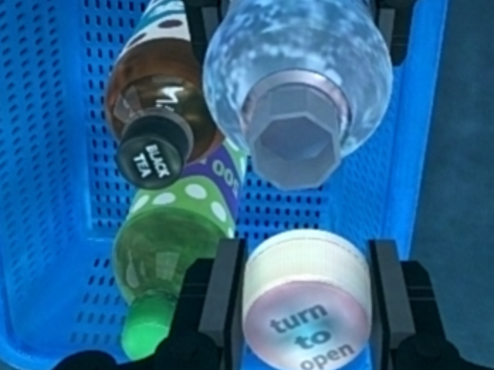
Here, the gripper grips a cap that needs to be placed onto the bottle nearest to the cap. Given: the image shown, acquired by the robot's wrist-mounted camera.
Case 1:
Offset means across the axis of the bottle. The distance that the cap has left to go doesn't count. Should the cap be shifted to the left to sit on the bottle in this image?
Yes
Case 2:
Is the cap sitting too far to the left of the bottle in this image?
No
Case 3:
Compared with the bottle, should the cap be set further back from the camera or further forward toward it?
Further forward
